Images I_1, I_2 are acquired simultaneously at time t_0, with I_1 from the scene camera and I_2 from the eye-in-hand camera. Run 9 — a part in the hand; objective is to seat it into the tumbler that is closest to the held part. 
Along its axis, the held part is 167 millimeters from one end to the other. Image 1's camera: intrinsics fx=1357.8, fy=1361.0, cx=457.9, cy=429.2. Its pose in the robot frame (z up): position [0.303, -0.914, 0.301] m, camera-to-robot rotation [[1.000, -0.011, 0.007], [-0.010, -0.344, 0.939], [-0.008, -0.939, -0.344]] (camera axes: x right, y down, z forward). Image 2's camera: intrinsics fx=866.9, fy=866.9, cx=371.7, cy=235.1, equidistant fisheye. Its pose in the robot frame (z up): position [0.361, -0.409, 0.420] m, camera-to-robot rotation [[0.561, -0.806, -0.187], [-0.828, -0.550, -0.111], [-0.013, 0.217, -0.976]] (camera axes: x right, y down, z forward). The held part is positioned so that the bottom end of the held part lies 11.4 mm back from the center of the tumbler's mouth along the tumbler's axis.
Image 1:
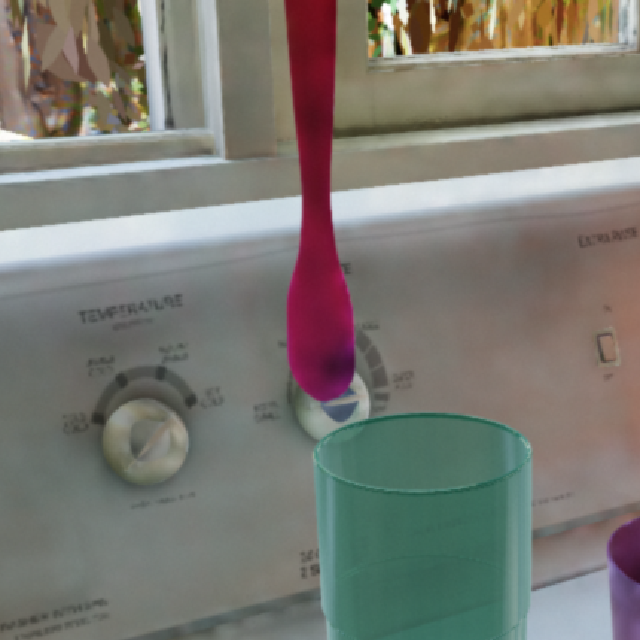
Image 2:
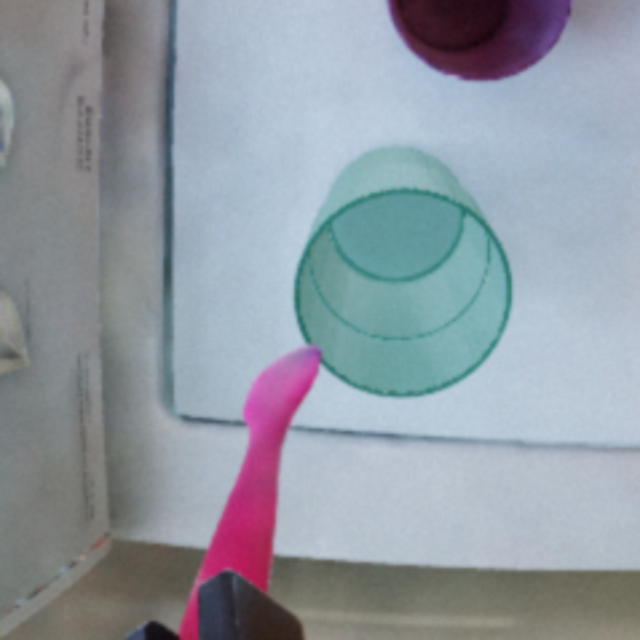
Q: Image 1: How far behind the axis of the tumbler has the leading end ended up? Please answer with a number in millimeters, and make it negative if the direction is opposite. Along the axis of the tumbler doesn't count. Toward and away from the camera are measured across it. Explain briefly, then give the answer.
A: Image 1: leading end at (322, 400), tumbler at (422, 450)
Image 2: leading end at (289, 355), tumbler at (403, 296)
Let g be the gap along the axis, d the offset away from image 1's camera, and s the offset to the right in image 1
s ≈ -35.5 mm
In image 1 it looks 18.9 mm out along the axis: 0.93 g + 0.36 d + 0.01 s = 18.9
In image 2 it looks -40.5 mm across the axis (right is positive): -0.82 d + 0.58 s = -40.5
Solving: g = 11.3 mm, d = 24.3 mm
Answer: 24.3

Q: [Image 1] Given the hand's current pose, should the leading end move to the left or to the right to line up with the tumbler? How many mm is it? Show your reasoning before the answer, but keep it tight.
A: Leading end at (322, 400), tumbler at (422, 450)
Gap along the axis ≈ 11.4 mm
Pushed straight in, it lands at (323, 429)
Its miss has a component of 98.1 px to the left
Scale that way ≈ 2.77 px/mm
Offset = 98.1 / 2.77 = 35.4 mm
Answer: Right, 35.4 mm

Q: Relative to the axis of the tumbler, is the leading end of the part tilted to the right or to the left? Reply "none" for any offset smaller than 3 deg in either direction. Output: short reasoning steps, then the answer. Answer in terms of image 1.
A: Leading end at (322, 400)
50 mm back along its center line: (317, 266)
If it were straight, that would be at (316, 266)
The difference has a component of 1.3 px to the right
At about 2.83 px/mm, that's 1.3 / 2.83 = 0.5 mm
Its rear end leans asin(0.5 / 50) = 1° that way, so its leading end points to the left
Answer: none
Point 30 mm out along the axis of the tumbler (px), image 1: (421, 369)
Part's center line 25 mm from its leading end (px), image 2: (282, 382)
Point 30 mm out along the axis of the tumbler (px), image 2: (405, 323)
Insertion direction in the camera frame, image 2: [0.01, -0.22, 0.98]
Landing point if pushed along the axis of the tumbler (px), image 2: (293, 344)
